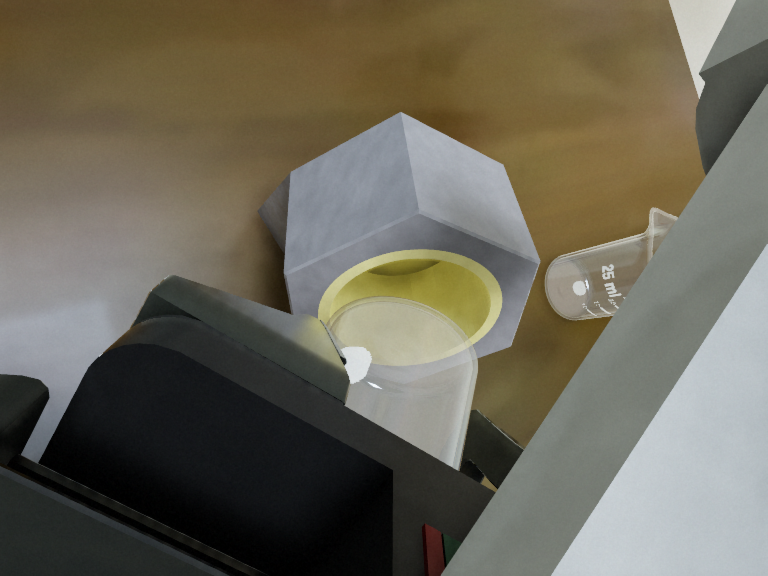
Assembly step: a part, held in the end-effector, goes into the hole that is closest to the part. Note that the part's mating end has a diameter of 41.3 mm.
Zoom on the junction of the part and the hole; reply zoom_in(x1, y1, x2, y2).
zoom_in(240, 150, 560, 470)
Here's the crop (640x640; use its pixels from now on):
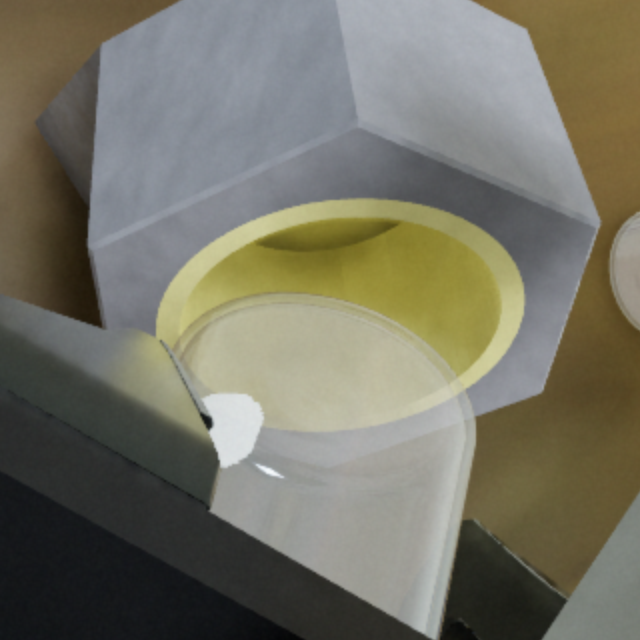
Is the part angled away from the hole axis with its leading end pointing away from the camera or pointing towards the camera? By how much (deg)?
6° away
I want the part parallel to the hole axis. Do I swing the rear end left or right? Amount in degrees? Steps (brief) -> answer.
Leading end at (325, 389)
20 mm back along its center line: (284, 514)
If it were straight, that would be at (342, 525)
The difference has a component of 55.9 px left
At about 8.33 px/mm, that's 55.9 / 8.33 = 6.7 mm
Its rear end leans asin(6.7 / 20) = 20° that way, so its leading end points right
Answer: 20° right
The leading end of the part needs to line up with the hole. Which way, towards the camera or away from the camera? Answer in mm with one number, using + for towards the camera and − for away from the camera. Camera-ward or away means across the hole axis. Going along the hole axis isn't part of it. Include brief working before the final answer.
Leading end at (325, 389), hole at (340, 330)
Gap along the axis ≈ 7.5 mm
Pushed straight in, it lands at (320, 344)
Its miss has a component of 11.6 px away from the camera
Scale that way ≈ 4.46 px/mm
Offset = 11.6 / 4.46 = 2.6 mm
Answer: 2.6
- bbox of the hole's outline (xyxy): [179, 217, 501, 420]
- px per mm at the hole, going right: 7.4
